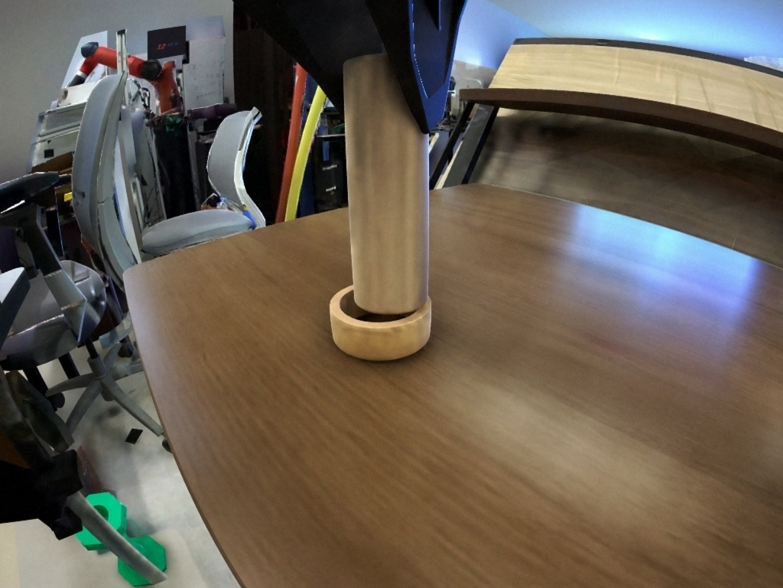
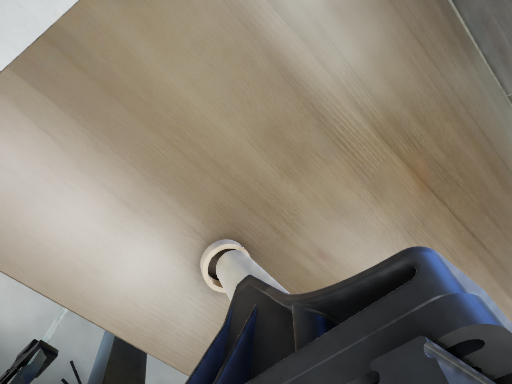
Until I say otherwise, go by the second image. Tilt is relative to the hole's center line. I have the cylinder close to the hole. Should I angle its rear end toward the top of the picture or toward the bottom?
Bottom

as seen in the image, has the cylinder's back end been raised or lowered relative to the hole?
it's been raised.

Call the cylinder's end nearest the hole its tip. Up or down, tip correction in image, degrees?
Up 2°

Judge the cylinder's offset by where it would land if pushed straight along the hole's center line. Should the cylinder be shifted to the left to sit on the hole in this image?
Yes
